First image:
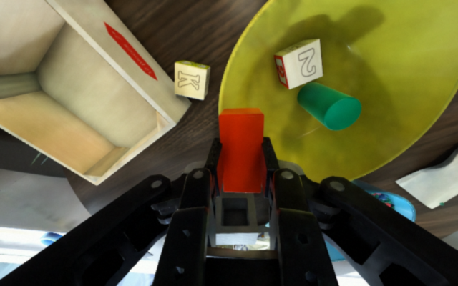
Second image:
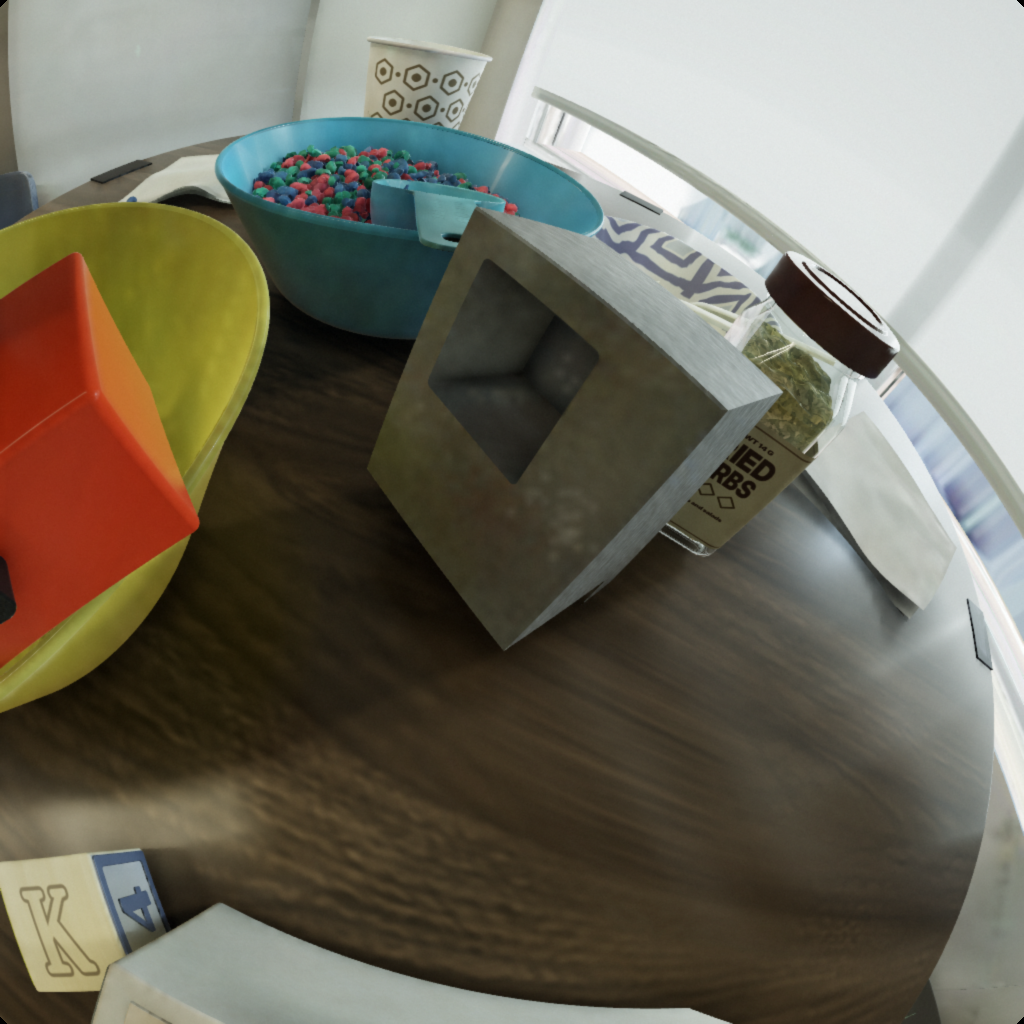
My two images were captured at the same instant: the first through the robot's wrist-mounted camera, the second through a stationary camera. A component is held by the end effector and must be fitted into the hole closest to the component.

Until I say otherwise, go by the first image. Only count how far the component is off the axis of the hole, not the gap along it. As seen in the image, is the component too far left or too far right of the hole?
Too far right

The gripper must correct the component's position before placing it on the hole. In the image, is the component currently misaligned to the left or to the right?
To the right

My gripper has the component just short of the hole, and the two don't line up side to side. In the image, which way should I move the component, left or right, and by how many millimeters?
Left, 7.6 mm

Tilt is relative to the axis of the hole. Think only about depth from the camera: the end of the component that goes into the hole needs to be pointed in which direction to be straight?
Away from the camera

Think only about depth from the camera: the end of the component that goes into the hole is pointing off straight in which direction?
Toward the camera

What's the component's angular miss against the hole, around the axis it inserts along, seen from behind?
4 degrees clockwise

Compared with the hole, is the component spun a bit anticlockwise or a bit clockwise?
clockwise

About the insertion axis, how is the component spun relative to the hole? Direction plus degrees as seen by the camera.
CW 4°
